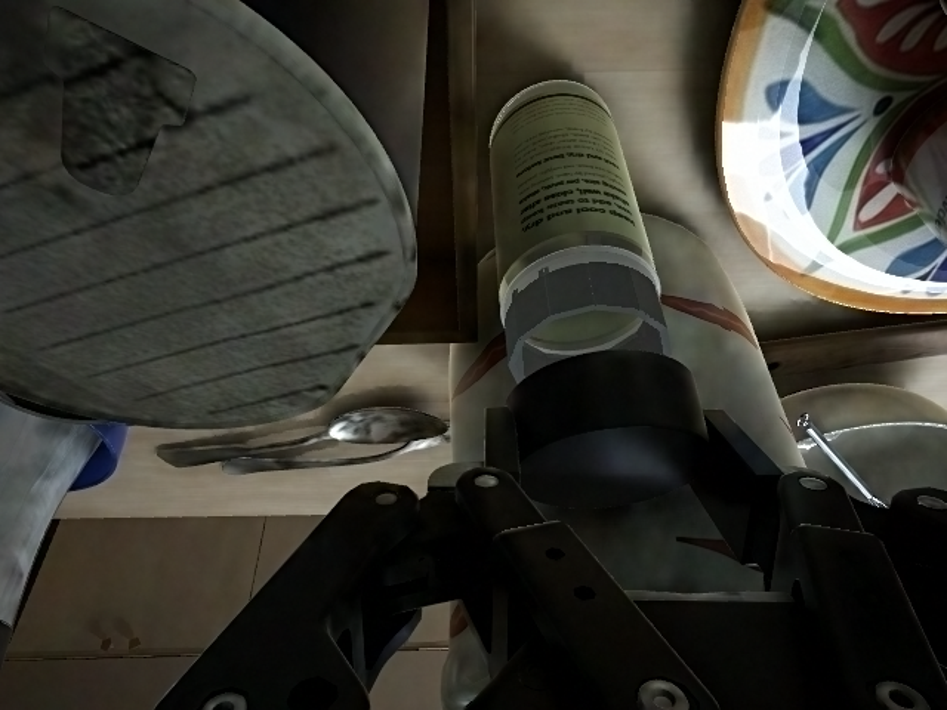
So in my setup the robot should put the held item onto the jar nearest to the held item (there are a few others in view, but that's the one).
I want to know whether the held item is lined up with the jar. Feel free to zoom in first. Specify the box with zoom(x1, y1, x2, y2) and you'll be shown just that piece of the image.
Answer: zoom(450, 270, 750, 570)
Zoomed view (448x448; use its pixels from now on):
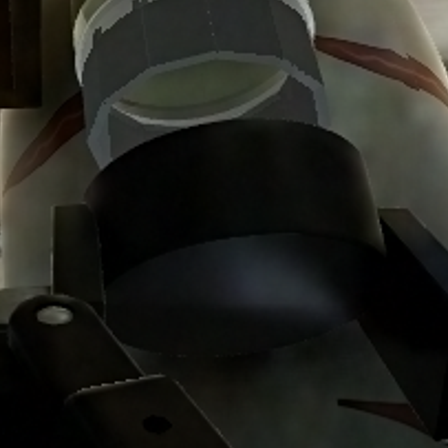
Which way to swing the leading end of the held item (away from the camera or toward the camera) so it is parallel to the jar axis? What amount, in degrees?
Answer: 4 degrees away
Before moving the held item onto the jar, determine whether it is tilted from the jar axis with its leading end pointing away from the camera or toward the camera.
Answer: toward
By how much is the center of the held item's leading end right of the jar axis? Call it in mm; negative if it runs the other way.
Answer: 0.1
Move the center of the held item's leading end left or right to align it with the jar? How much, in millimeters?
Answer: 0.1 mm left
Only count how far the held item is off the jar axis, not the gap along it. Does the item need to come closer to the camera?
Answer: Yes.
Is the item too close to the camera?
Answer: No.
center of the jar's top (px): (209, 135)
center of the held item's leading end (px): (220, 198)
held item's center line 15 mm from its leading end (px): (234, 276)
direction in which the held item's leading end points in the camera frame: [-0.03, -0.82, 0.57]
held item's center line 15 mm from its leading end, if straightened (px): (234, 273)
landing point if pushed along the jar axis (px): (211, 143)
